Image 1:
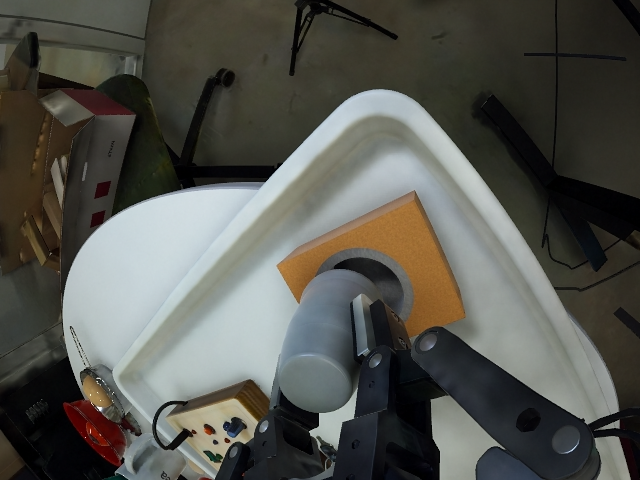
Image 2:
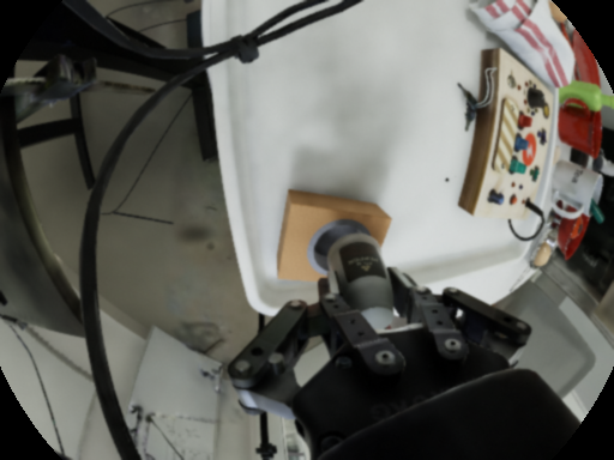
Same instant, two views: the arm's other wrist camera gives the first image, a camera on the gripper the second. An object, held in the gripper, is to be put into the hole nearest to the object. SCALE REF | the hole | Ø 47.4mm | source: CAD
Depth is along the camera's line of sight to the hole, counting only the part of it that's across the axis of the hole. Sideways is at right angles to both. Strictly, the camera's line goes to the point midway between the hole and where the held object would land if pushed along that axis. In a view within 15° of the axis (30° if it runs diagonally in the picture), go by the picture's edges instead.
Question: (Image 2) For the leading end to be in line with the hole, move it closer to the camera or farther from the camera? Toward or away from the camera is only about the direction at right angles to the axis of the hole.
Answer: Closer
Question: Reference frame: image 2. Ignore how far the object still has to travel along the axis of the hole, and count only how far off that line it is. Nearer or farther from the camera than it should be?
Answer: farther
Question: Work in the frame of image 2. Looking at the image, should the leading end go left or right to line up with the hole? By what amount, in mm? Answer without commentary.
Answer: Left, 8 mm
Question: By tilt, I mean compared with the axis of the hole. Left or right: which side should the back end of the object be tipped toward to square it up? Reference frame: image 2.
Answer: Right
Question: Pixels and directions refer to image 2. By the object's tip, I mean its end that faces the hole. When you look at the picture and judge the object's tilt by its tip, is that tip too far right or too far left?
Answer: The tip is too far right.
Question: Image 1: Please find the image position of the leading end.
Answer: x=342, y=309
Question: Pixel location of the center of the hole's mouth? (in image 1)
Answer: x=362, y=297
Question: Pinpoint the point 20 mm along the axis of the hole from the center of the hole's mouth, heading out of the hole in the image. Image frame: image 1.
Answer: x=355, y=314
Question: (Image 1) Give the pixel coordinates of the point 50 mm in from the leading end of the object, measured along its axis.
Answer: x=324, y=356
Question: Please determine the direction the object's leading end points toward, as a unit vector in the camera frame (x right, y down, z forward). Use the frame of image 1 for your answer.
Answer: [0.20, -0.19, 0.96]
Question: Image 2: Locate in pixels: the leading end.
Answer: x=354, y=256
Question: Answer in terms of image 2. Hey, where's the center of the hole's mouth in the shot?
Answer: x=340, y=250
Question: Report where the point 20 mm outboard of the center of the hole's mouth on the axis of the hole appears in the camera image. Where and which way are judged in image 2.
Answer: x=347, y=263
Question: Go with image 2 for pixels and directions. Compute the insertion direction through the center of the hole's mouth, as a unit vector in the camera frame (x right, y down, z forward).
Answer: [-0.14, -0.46, 0.88]
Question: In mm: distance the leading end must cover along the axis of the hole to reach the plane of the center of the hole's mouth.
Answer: 8 mm
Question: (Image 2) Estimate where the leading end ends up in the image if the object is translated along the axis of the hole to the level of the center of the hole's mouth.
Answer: x=351, y=251
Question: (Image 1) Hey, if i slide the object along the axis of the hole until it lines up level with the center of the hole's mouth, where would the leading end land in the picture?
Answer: x=345, y=302
